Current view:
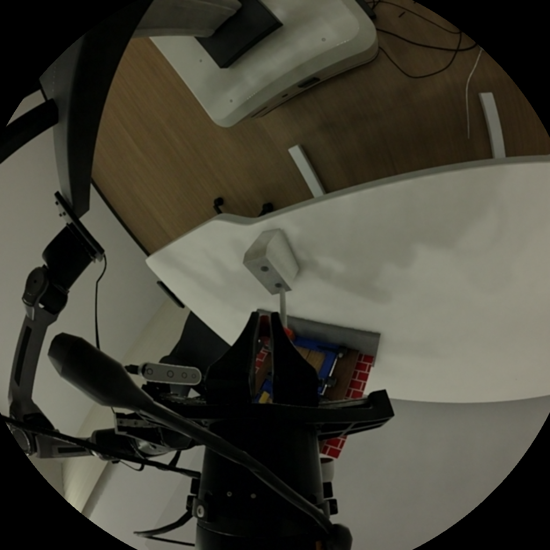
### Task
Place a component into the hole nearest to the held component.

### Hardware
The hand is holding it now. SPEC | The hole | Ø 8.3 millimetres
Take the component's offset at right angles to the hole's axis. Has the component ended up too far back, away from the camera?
No

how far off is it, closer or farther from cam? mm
closer, 3.0 mm

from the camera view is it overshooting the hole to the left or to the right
to the right

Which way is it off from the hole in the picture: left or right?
Right

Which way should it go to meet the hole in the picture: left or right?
Left

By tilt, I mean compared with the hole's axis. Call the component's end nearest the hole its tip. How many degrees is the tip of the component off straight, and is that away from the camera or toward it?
7°, away from the camera

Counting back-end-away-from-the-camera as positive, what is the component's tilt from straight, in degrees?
-7 degrees

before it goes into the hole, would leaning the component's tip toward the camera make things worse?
no

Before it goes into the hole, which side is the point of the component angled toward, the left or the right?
It's angled toward the left.

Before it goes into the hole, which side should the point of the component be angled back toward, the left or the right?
It should be angled back toward the right.
